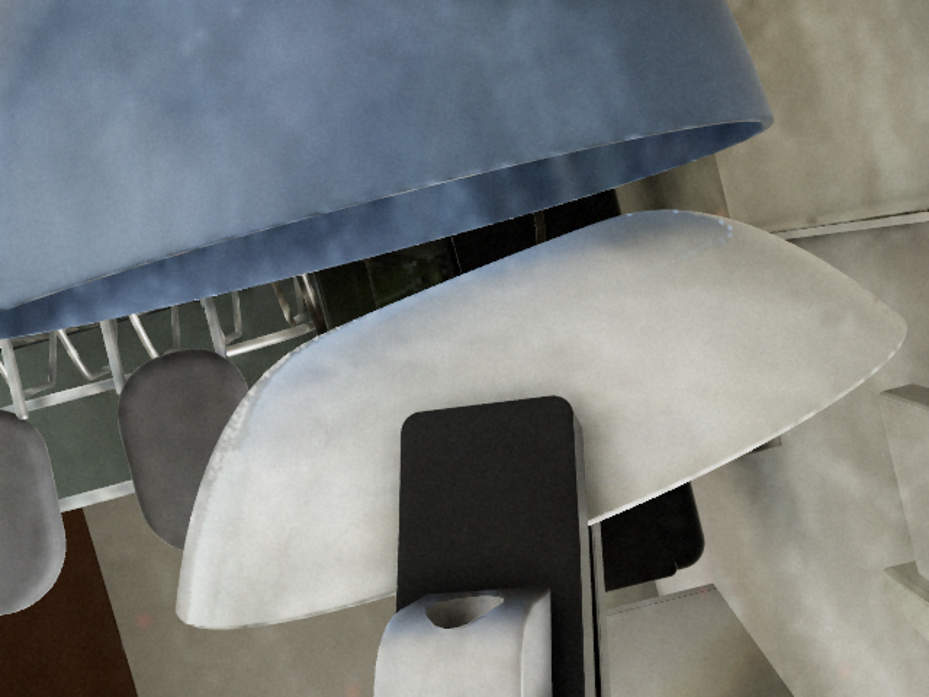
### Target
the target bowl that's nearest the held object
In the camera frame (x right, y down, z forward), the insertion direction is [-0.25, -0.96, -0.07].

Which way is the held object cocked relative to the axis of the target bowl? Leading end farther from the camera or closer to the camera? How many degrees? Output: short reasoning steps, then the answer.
Leading end at (461, 279)
20 mm back along its center line: (501, 379)
If it were straight, that would be at (488, 383)
The difference has a component of 0.5 px closer to the camera
At about 0.66 px/mm, that's 0.5 / 0.66 = 0.8 mm
Its tail end leans asin(0.8 / 20) = 2° that way, so its leading end points farther from the camera
So: farther, 2°

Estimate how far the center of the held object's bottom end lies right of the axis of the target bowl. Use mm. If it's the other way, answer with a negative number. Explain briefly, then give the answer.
Leading end at (461, 279), target bowl at (368, 238)
Gap along the axis ≈ 13.4 mm
Pushed straight in, it lands at (442, 209)
Its miss has a component of 79.1 px right
Scale that way ≈ 5.03 px/mm
Offset = 79.1 / 5.03 = 15.7 mm
So: 15.7

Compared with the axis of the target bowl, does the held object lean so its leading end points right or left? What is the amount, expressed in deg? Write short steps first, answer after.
Leading end at (461, 279)
20 mm back along its center line: (501, 379)
If it were straight, that would be at (488, 383)
The difference has a component of 13.4 px right
At about 5.34 px/mm, that's 13.4 / 5.34 = 2.5 mm
Its tail end leans asin(2.5 / 20) = 7° that way, so its leading end points left
So: left, 7°

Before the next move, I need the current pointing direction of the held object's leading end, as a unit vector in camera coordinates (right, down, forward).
[-0.37, -0.93, -0.04]
